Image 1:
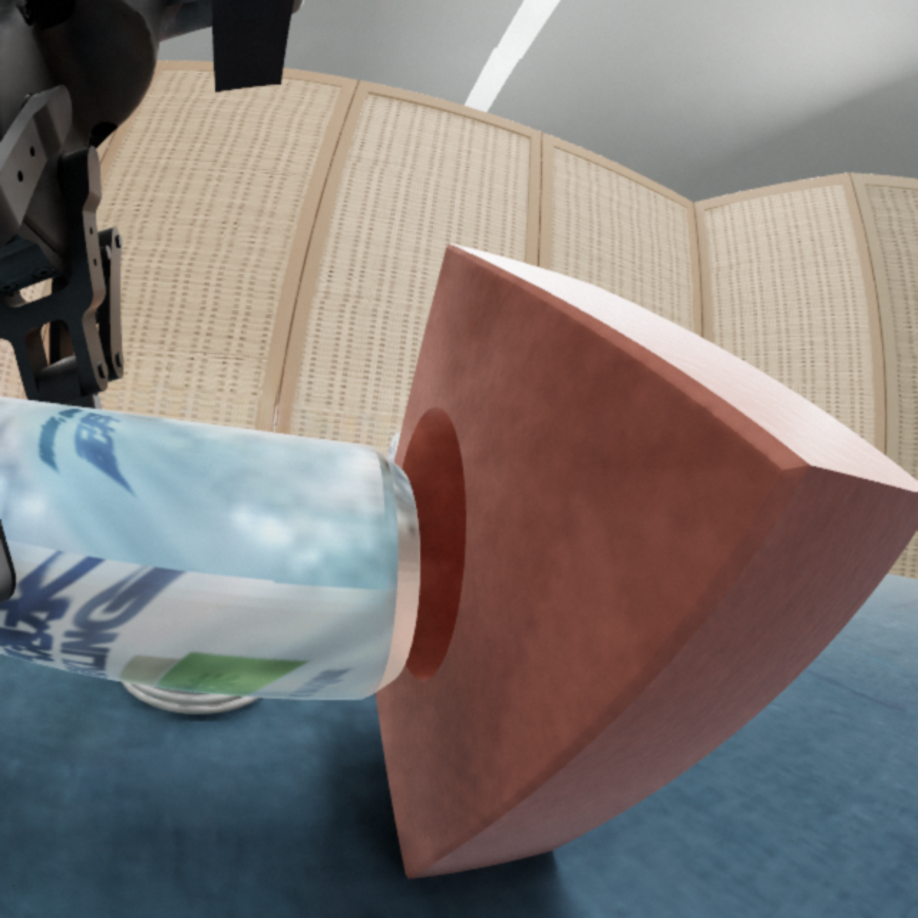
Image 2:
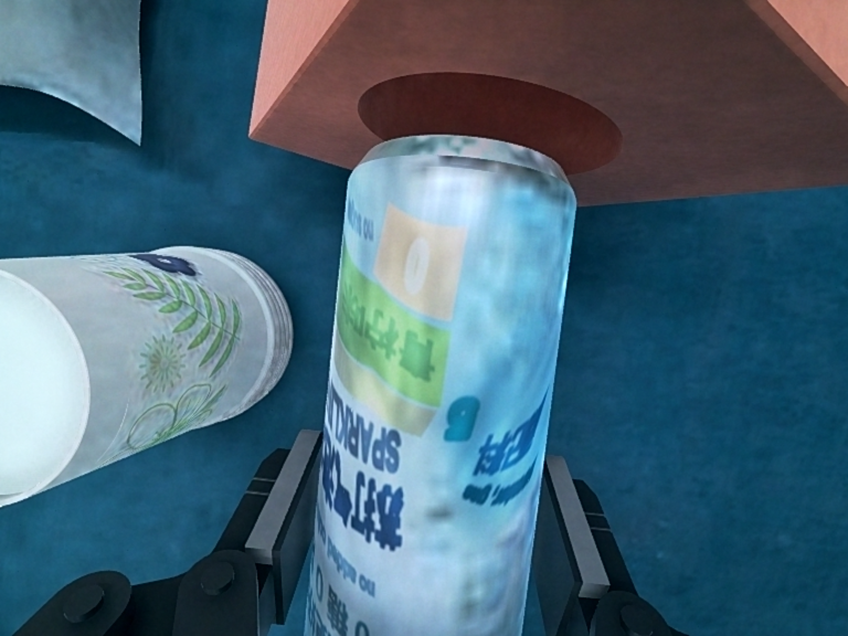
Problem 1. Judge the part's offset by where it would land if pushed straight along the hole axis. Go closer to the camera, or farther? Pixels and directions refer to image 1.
Closer.
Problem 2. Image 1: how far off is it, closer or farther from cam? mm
farther, 5 mm
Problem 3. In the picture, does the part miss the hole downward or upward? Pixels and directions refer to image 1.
It misses downward in the picture.
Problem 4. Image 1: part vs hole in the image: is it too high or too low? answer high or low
low
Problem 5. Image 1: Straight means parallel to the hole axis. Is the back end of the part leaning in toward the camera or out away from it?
toward
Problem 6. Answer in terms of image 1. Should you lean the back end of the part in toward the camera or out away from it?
away
